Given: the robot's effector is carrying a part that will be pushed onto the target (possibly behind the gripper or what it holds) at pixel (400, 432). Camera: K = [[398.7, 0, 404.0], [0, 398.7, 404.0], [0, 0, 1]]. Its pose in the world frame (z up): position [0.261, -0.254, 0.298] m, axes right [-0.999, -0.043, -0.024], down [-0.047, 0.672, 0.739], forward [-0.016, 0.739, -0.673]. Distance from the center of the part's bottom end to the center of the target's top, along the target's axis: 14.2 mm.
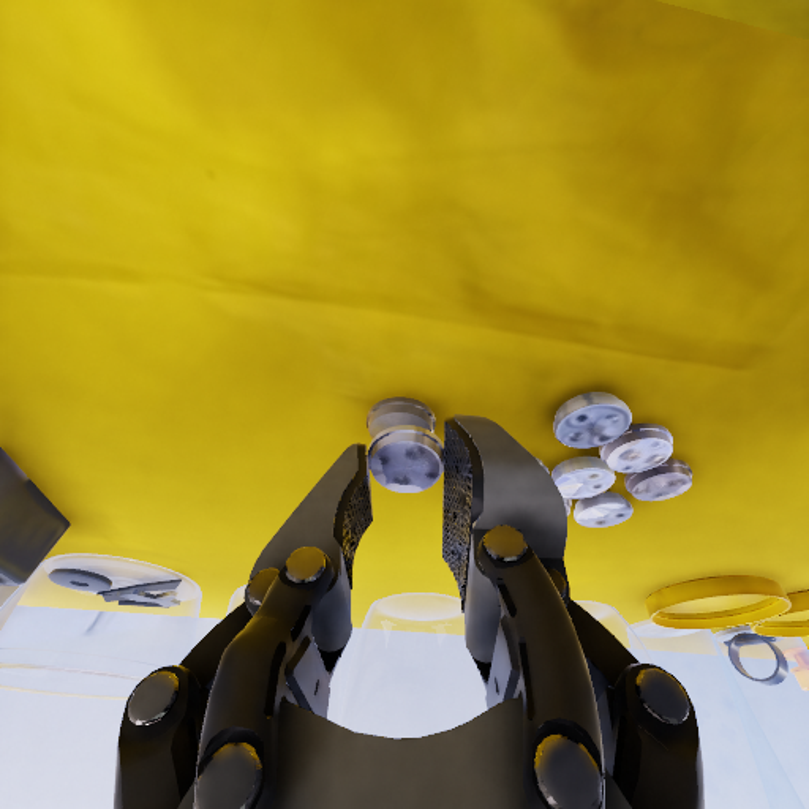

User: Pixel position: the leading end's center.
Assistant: x=407, y=454
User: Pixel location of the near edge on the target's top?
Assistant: x=400, y=412
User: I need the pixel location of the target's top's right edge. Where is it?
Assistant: x=432, y=433
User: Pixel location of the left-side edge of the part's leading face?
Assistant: x=367, y=452
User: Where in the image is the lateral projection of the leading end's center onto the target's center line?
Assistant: x=399, y=465
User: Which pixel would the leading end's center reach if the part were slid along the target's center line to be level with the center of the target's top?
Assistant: x=407, y=421
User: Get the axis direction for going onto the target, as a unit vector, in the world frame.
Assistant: [0.00, 0.00, -1.00]
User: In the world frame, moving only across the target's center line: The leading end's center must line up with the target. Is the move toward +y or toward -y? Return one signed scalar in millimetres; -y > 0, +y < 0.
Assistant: -6.6
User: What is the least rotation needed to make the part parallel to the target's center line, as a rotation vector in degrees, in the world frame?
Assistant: [-12, -1, 0]
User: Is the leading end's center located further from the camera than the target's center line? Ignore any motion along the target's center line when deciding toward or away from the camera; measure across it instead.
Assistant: no
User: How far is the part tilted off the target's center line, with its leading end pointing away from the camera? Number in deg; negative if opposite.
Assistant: 12
